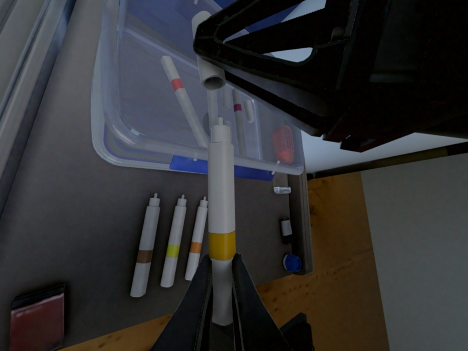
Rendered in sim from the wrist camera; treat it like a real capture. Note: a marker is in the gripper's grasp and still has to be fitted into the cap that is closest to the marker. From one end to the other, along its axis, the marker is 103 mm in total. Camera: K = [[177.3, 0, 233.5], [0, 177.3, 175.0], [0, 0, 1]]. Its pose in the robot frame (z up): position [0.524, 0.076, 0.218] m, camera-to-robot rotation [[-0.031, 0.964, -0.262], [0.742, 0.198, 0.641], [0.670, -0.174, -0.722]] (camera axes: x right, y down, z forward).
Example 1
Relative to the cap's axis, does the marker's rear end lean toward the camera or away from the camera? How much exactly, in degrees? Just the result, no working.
0 degrees

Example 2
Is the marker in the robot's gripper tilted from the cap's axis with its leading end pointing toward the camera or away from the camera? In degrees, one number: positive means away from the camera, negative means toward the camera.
0

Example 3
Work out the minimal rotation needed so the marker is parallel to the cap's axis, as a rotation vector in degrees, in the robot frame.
[2, -5, 6]

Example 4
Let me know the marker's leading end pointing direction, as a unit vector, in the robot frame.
[-0.98, -0.16, 0.10]

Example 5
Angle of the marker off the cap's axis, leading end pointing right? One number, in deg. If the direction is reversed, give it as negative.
8

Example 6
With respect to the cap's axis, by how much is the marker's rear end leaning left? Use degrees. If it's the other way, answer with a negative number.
8

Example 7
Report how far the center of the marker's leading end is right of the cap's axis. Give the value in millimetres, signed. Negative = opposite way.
0.3
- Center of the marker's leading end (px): (220, 117)
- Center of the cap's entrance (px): (213, 83)
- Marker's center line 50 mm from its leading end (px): (221, 210)
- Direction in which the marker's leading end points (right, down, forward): [-0.02, -1.00, 0.08]

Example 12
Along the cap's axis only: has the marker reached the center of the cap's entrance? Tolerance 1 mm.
No
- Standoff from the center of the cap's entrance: 19.0 mm
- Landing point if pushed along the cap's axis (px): (214, 84)
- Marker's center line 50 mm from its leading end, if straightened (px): (235, 209)
